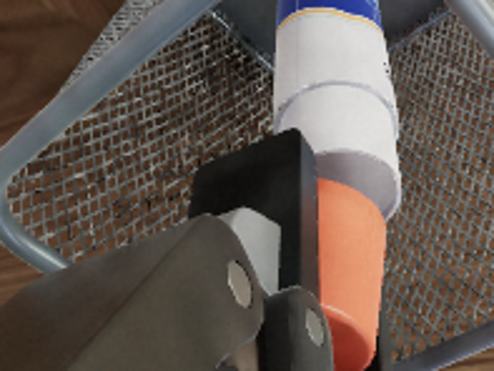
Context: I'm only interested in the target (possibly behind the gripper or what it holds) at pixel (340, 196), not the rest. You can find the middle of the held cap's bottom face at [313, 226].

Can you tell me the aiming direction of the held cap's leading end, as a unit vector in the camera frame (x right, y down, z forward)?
[0.15, -0.75, 0.65]
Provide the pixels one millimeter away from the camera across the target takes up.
3.9
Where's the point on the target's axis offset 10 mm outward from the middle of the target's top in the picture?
[342, 235]
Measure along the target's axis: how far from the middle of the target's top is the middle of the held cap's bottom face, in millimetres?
5.0 mm
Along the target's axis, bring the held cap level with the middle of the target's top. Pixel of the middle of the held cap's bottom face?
[313, 207]
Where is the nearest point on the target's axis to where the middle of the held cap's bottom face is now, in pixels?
[341, 215]
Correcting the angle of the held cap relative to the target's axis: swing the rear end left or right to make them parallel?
Right
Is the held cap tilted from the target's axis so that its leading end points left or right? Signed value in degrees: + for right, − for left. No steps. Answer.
8
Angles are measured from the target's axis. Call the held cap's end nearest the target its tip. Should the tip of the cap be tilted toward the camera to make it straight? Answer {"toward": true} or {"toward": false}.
{"toward": false}
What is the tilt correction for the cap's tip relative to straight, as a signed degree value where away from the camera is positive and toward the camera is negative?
+4°
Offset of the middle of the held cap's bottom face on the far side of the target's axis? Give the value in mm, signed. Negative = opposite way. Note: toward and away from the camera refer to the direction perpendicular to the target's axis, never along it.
2.6
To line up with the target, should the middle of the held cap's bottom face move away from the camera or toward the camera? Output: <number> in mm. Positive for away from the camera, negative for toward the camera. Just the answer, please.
-2.6
